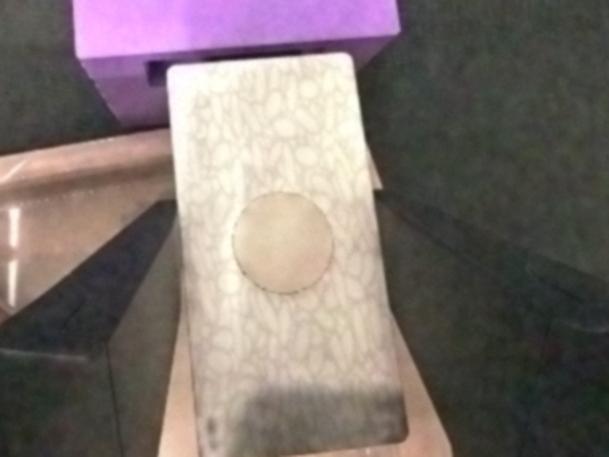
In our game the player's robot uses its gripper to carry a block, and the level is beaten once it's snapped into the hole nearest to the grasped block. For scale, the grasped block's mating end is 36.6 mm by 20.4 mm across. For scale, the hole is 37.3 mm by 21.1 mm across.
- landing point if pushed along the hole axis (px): (252, 59)
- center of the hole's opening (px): (231, 69)
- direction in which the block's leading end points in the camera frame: [-0.09, -0.97, 0.21]
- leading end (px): (253, 74)
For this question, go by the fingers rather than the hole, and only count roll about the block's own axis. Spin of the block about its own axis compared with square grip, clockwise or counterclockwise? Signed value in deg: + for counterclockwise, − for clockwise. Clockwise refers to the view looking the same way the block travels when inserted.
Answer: -4
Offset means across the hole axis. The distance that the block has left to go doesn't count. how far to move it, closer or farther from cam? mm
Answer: farther, 5 mm
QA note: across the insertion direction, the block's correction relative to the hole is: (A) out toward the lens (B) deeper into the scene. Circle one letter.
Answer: B
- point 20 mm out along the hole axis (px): (240, 158)
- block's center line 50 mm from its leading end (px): (281, 321)
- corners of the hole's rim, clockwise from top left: (142, 61), (325, 47), (304, 75), (150, 87)
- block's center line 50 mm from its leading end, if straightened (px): (280, 319)
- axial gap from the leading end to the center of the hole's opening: 3 mm
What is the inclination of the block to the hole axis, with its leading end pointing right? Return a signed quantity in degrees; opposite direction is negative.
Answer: 0
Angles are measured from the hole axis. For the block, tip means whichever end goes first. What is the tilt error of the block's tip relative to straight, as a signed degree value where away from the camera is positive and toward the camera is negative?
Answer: +3°
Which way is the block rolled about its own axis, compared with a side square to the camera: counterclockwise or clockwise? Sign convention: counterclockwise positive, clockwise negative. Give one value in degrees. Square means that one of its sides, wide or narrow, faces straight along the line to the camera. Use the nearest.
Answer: -9
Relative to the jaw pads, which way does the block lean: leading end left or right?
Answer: left
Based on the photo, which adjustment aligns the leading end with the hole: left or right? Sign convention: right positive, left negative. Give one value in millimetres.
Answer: -5
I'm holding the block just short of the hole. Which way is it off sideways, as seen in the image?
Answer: Right.
